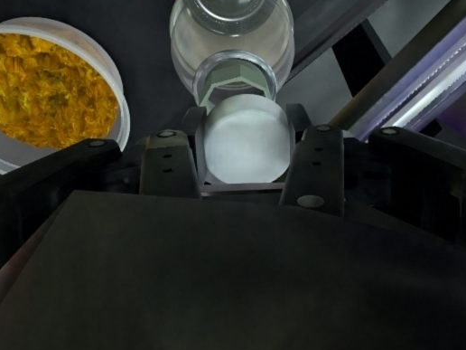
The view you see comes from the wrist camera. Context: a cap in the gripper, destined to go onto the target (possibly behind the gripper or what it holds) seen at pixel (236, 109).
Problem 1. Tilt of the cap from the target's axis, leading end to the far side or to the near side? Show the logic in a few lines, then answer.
Leading end at (247, 133)
10 mm back along its center line: (248, 147)
If it were straight, that would be at (248, 149)
The difference has a component of 1.8 px to the near side
At about 2.1 px/mm, that's 1.8 / 2.1 = 0.9 mm
Its tail end leans asin(0.9 / 10) = 5° that way, so its leading end points to the far side
Final answer: Far side
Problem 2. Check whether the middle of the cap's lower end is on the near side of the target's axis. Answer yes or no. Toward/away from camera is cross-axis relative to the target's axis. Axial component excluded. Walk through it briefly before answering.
Leading end at (247, 133), target at (236, 109)
Gap along the axis ≈ 4.2 mm
Pushed straight on, it lands at (246, 127)
Its miss has a component of 18.2 px to the far side
Scale that way ≈ 2.11 px/mm
Offset = 18.2 / 2.11 = 8.6 mm
Final answer: No
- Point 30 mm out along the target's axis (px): (239, 158)
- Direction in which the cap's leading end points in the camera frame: [-0.08, -0.55, 0.83]
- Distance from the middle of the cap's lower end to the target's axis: 9.3 mm
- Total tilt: 5°
